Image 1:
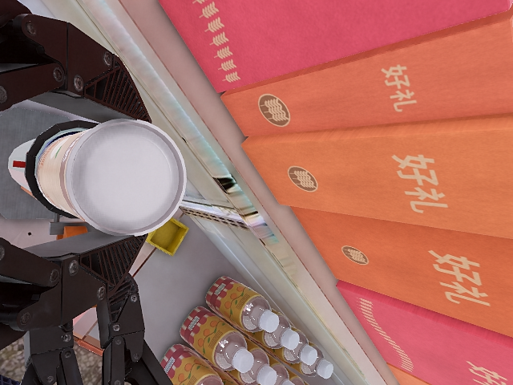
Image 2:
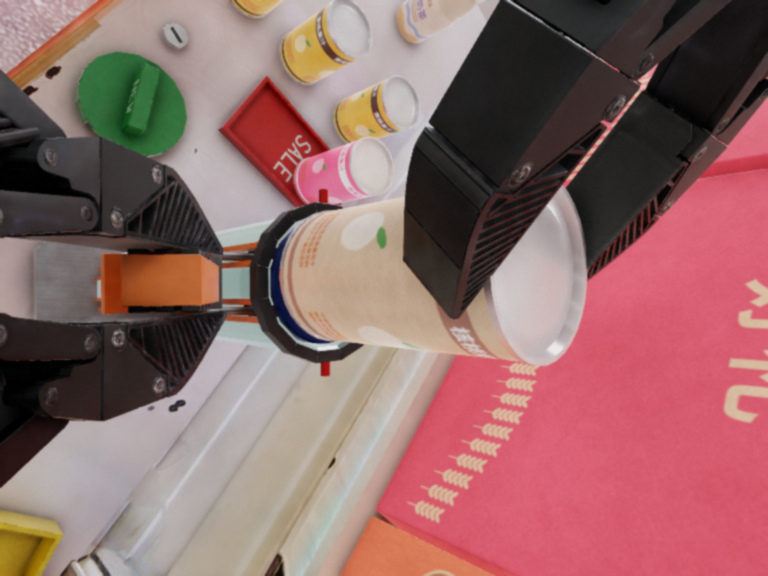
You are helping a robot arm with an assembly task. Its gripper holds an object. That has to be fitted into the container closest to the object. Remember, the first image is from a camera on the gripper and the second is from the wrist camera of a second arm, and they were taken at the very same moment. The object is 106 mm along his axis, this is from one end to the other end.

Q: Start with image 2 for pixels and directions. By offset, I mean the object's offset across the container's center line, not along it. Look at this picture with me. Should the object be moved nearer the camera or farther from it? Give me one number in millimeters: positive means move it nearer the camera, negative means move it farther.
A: -3 mm
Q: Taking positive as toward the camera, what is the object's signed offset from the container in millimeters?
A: +3 mm
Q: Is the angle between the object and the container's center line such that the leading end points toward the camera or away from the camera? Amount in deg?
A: toward, 1 degree
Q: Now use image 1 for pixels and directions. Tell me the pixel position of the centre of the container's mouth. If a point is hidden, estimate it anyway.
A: [84, 170]
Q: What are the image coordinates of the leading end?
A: [83, 174]
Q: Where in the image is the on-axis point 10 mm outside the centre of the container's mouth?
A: [88, 170]
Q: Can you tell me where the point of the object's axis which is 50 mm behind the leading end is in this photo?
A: [102, 175]
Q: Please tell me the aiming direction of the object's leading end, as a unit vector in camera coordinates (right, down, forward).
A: [-0.65, -0.06, 0.76]
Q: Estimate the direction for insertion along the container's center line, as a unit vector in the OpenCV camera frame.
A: [-0.64, -0.08, 0.76]
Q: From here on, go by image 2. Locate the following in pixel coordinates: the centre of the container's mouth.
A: [328, 282]
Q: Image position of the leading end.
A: [335, 275]
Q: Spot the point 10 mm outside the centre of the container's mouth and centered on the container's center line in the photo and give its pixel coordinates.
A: [341, 281]
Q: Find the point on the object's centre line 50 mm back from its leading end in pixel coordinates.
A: [414, 273]
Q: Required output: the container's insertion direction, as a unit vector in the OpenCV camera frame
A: [-0.68, 0.01, 0.73]
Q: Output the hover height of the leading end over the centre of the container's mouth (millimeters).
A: 10 mm
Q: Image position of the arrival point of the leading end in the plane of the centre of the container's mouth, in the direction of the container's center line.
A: [323, 276]
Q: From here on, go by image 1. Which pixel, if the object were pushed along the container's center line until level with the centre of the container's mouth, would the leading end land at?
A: [80, 174]
